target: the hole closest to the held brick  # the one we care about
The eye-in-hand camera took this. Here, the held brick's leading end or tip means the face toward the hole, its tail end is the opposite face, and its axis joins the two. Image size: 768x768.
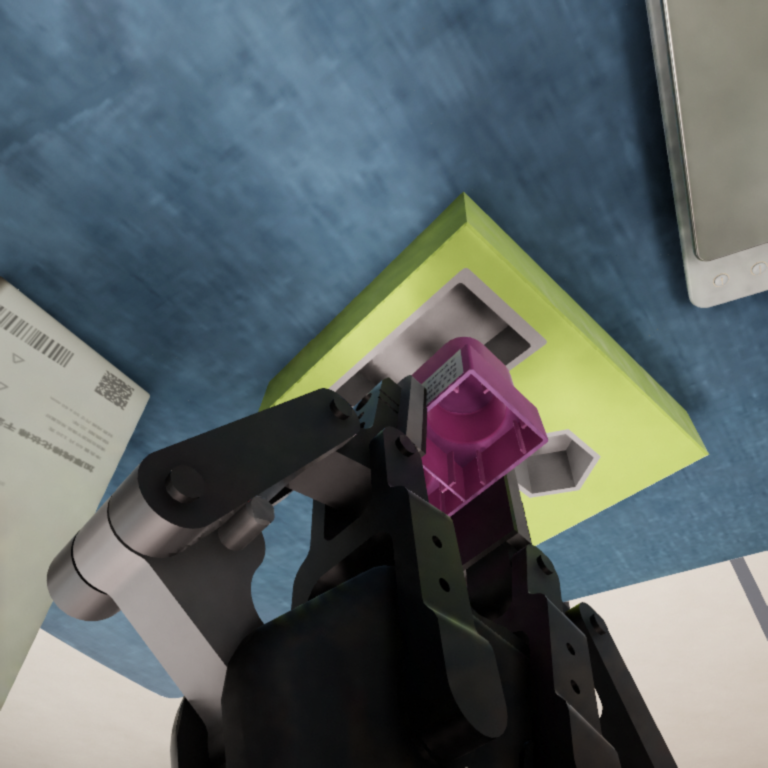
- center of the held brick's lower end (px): (429, 410)
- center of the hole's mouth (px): (428, 370)
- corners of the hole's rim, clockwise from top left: (333, 392), (460, 281), (532, 345), (402, 442)
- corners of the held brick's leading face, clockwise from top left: (343, 437), (464, 325), (521, 380), (399, 483)
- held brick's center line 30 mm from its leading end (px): (429, 457)
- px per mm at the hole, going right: 2.7
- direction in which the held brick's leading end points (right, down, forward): [0.07, -0.43, 0.90]
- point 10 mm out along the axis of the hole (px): (428, 386)
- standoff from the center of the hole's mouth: 22.5 mm
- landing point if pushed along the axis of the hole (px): (429, 371)
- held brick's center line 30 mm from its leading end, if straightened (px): (429, 473)
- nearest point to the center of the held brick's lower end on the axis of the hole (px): (428, 409)
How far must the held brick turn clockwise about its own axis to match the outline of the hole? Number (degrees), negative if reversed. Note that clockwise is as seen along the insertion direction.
0
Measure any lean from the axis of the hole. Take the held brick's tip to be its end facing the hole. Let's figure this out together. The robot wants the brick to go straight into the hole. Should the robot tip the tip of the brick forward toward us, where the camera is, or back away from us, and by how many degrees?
Forward toward us, 12 degrees.
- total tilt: 12°
